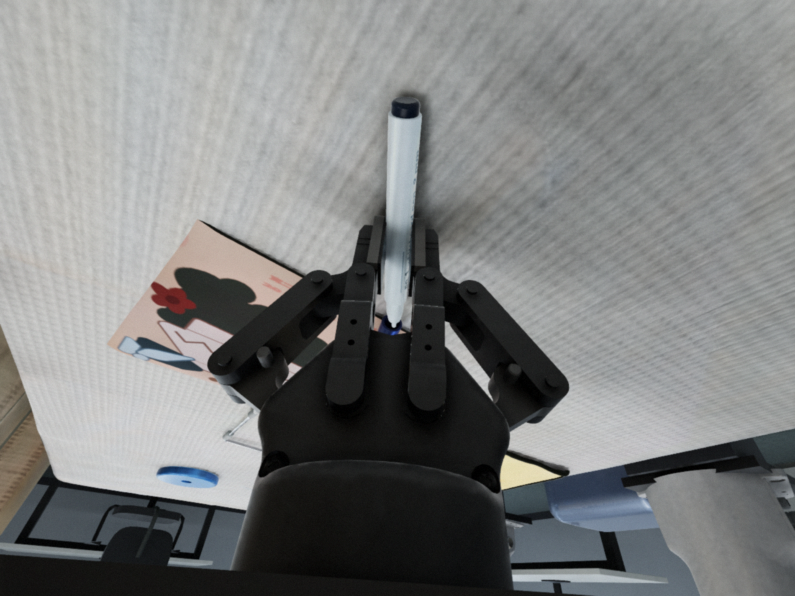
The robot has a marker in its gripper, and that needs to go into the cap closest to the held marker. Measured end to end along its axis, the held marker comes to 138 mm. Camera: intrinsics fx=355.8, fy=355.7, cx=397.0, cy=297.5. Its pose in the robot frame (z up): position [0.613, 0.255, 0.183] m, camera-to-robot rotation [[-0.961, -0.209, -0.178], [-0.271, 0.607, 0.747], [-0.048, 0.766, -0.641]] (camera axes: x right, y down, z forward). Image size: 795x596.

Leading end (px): [393, 325]
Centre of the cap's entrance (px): [392, 322]
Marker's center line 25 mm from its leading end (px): [395, 299]
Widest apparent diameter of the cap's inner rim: 17 px
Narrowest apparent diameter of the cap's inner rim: 13 px
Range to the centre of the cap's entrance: 25.0 cm
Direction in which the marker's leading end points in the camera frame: [-0.04, 0.71, 0.71]
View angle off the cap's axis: 39°
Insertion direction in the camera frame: [-0.27, 0.63, 0.73]
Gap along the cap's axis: 7.4 mm
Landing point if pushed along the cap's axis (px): [391, 332]

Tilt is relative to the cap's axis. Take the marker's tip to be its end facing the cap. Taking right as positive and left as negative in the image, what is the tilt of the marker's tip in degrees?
14°

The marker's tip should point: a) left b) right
a

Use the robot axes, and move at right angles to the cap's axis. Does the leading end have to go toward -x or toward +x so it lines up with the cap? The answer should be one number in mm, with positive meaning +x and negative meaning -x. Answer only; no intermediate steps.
-0.4

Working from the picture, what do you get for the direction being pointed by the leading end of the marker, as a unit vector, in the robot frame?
[-0.23, 0.97, 0.09]

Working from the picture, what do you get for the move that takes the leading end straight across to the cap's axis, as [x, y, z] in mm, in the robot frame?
[-0.4, 0.2, -8.3]

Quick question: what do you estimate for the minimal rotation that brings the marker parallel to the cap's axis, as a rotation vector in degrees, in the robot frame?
[-4, 0, -14]

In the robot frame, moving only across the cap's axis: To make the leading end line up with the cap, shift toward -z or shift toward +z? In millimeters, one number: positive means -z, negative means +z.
+8.3

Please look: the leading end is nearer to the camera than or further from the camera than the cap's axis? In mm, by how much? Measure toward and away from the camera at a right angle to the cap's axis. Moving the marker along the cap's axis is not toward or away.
8.1 mm nearer

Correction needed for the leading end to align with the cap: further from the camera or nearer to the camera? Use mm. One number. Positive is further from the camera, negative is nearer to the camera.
+8.1
